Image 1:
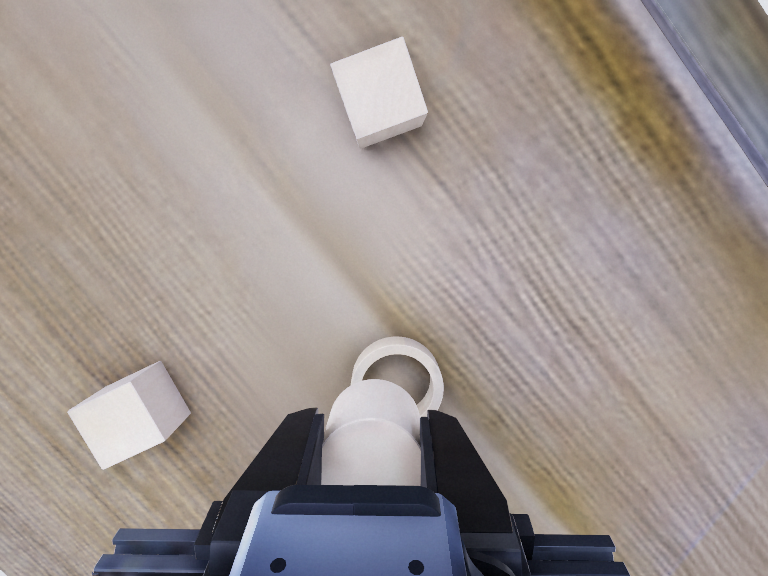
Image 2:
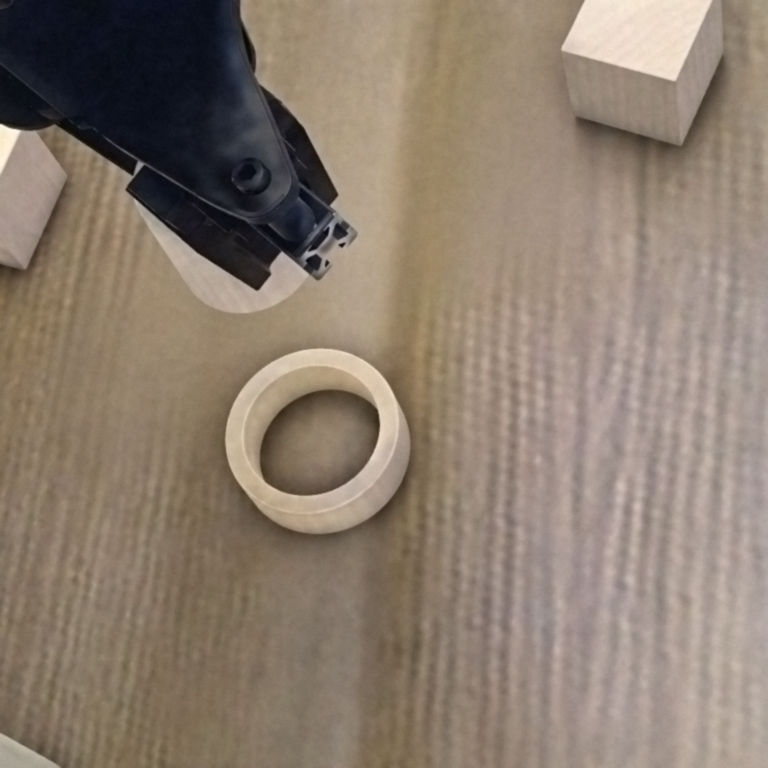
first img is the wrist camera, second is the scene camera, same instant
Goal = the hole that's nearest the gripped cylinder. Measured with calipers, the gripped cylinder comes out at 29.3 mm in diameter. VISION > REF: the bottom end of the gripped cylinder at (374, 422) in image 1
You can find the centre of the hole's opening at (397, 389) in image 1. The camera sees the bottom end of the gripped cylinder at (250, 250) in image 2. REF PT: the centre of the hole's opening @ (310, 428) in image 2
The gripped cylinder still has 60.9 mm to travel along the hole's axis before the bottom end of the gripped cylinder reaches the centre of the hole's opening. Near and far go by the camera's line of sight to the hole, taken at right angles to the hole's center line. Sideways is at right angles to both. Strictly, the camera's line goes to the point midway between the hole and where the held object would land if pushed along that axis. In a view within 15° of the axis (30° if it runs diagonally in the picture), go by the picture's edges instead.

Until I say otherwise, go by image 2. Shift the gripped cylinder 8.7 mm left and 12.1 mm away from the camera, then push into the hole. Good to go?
No. That move goes the wrong way. Move the gripped cylinder 8.7 mm left and 12.1 mm toward the camera. Then slide it straight in.
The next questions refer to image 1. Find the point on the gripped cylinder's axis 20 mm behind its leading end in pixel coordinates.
(372, 452)
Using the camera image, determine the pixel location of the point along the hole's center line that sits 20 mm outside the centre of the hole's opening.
(398, 407)
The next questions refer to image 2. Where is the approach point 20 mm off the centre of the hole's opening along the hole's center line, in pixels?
(289, 395)
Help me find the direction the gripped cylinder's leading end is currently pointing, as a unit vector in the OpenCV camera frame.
[0.21, 0.42, 0.88]
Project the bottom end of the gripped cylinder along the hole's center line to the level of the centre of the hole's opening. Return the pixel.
(319, 370)
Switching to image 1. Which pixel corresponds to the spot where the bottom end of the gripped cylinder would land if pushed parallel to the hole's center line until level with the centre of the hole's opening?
(376, 364)
